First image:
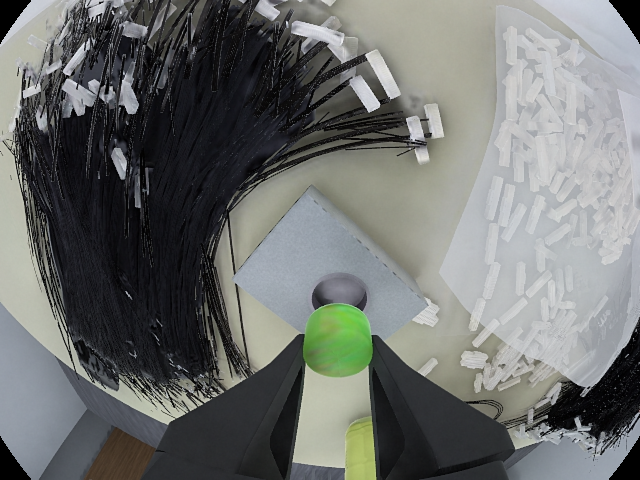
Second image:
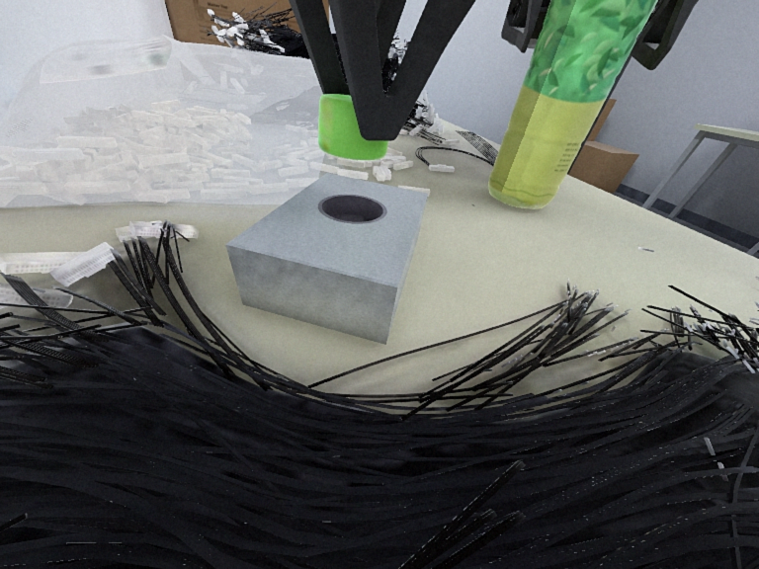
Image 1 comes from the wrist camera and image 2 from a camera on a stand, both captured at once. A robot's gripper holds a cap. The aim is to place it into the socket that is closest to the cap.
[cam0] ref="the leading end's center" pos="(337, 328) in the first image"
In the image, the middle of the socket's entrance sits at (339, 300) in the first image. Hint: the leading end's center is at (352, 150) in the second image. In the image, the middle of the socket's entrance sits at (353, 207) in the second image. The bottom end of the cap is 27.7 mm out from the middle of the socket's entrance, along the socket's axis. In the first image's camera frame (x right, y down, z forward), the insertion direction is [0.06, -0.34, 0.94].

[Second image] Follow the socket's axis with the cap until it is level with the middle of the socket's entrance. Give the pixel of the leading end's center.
(350, 208)

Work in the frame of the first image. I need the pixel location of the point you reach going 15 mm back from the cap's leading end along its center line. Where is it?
(337, 350)

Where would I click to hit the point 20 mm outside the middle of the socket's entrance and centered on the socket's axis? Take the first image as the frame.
(339, 321)

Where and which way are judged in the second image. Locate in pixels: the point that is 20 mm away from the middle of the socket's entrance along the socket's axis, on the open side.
(355, 167)

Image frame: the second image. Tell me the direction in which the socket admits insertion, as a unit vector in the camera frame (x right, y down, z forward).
[-0.11, 0.77, 0.63]

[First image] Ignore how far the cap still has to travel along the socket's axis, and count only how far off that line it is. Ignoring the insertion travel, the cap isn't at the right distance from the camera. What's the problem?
It's too close to the camera.

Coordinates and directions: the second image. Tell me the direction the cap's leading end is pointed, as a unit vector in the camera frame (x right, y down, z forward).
[-0.13, 0.77, 0.62]

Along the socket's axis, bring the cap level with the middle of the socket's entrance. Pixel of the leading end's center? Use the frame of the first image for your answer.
(338, 297)

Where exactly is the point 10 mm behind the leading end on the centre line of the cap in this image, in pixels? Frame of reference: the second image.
(354, 124)
